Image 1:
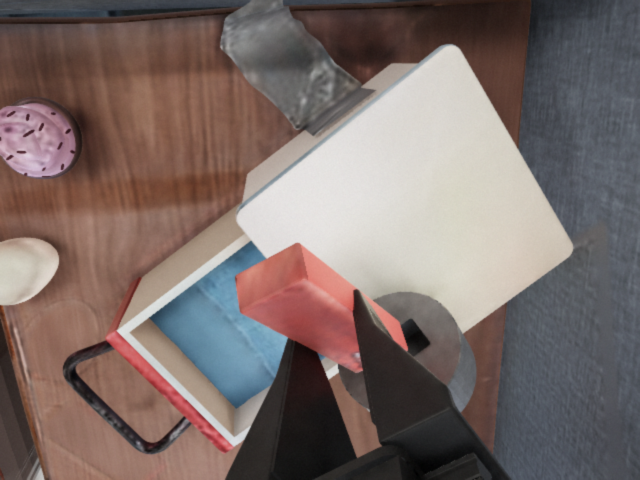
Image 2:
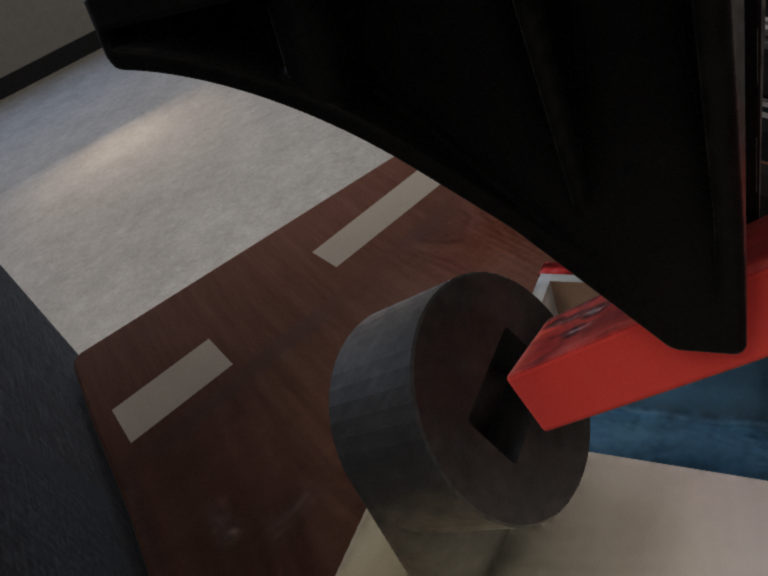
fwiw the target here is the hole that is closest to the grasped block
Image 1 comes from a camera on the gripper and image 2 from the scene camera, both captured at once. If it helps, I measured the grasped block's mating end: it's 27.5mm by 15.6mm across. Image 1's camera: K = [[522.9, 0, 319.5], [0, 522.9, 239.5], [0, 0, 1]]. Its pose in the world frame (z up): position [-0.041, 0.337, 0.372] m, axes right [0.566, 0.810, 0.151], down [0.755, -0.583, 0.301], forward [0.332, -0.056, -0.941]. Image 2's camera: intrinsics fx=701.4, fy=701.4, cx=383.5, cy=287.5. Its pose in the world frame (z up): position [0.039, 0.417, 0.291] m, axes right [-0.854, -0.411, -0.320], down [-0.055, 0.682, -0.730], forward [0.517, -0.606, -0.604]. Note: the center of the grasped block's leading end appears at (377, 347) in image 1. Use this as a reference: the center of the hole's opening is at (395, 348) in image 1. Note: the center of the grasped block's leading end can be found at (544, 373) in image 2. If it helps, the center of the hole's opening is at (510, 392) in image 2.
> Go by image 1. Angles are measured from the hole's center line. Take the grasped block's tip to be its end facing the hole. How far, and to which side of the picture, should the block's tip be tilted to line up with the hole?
5° to the left

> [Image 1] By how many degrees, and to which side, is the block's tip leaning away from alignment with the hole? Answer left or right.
5 degrees, right

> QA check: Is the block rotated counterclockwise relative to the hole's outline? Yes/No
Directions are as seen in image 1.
No

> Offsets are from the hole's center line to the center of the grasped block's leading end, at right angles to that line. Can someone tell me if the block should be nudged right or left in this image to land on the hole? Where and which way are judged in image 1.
It should be nudged right.

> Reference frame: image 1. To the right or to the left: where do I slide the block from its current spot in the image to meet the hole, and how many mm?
To the right, 6.6 mm

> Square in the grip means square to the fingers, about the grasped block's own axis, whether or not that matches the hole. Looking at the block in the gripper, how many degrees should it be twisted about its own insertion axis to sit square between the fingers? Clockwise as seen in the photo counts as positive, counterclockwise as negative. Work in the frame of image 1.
-5°

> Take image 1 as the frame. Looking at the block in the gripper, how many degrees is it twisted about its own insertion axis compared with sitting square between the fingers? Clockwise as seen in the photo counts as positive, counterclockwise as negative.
5°

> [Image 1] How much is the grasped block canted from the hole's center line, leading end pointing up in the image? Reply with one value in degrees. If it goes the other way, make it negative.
5

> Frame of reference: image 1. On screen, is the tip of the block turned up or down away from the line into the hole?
up
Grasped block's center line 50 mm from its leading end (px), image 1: (322, 312)
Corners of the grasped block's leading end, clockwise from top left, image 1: (348, 343), (399, 320), (409, 351), (356, 374)
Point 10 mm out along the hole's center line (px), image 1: (388, 340)
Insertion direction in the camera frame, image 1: [0.43, 0.53, 0.73]
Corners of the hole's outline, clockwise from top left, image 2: (505, 325), (548, 368), (515, 465), (467, 421)
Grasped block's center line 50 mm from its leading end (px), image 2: (754, 287)
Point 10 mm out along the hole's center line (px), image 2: (543, 384)
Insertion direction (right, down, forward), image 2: [-0.61, 0.29, 0.74]
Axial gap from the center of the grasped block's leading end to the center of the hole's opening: 6.2 mm
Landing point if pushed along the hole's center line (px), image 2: (524, 378)
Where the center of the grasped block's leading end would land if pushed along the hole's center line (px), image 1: (382, 352)

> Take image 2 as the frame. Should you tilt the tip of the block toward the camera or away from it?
away

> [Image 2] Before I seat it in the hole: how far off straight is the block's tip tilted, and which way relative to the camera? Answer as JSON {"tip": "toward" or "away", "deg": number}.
{"tip": "toward", "deg": 3}
